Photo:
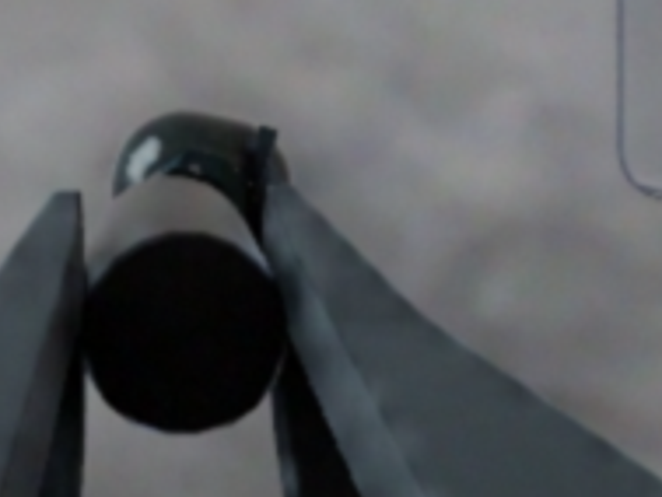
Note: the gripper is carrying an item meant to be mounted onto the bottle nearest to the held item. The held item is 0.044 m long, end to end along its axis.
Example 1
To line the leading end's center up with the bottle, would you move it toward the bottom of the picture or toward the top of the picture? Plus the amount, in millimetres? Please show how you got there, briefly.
Leading end at (170, 255), bottle at (183, 228)
Gap along the axis ≈ 3.5 mm
Pushed straight on, it lands at (172, 251)
Its miss has a component of 22.8 px toward the bottom of the picture
Scale that way ≈ 7.62 px/mm
Offset = 22.8 / 7.62 = 3.0 mm
Final answer: 3.0 mm up
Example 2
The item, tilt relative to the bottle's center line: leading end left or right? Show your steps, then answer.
Leading end at (170, 255)
30 mm back along its center line: (179, 303)
If it were straight, that would be at (147, 300)
The difference has a component of 31.5 px right
At about 9.93 px/mm, that's 31.5 / 9.93 = 3.2 mm
Its back end leans asin(3.2 / 30) = 6° that way, so its leading end points left
Final answer: left
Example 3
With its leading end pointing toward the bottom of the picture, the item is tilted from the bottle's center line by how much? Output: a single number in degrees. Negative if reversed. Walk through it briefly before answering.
Leading end at (170, 255)
30 mm back along its center line: (179, 303)
If it were straight, that would be at (147, 300)
The difference has a component of 3.0 px toward the bottom of the picture
At about 9.96 px/mm, that's 3.0 / 9.96 = 0.3 mm
Its back end leans asin(0.3 / 30) = 1° that way, so its leading end points toward the top of the picture
Final answer: -1
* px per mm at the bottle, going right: 7.6
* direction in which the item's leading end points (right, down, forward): [-0.05, -0.01, 1.00]
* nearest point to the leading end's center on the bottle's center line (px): (181, 231)
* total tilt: 6°
